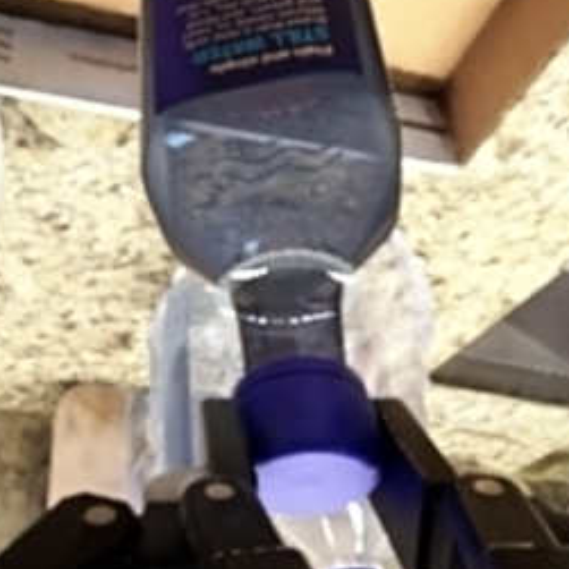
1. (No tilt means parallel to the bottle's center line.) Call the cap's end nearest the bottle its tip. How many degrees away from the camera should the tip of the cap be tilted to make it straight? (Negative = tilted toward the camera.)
-8°
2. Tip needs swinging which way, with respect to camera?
Toward the camera.
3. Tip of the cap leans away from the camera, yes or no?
Yes
